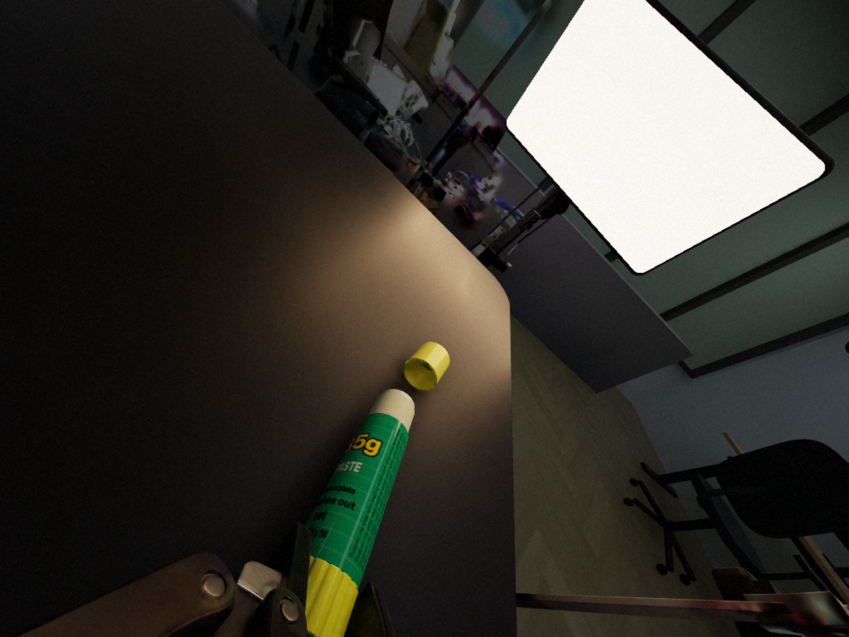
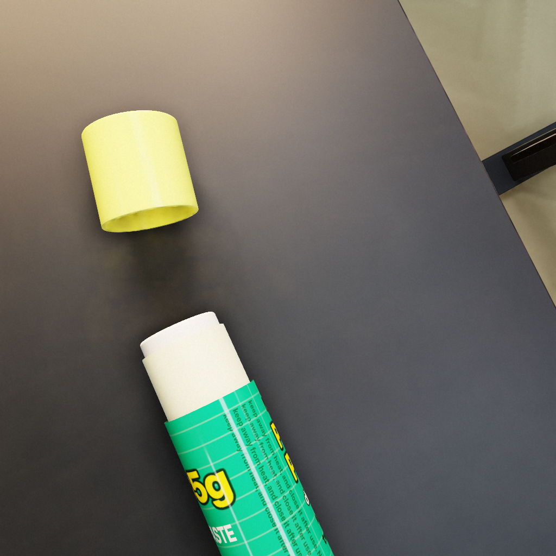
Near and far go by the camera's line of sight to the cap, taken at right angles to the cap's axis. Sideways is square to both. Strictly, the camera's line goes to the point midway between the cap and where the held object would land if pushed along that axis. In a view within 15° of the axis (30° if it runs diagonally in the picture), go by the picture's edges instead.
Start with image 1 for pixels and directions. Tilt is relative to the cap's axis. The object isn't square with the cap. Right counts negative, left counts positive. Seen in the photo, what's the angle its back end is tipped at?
-11.5°

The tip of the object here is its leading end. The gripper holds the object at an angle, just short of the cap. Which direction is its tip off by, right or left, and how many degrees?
Left, 11.5 degrees

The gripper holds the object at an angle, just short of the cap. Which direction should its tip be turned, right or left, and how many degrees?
Right, 11.5 degrees
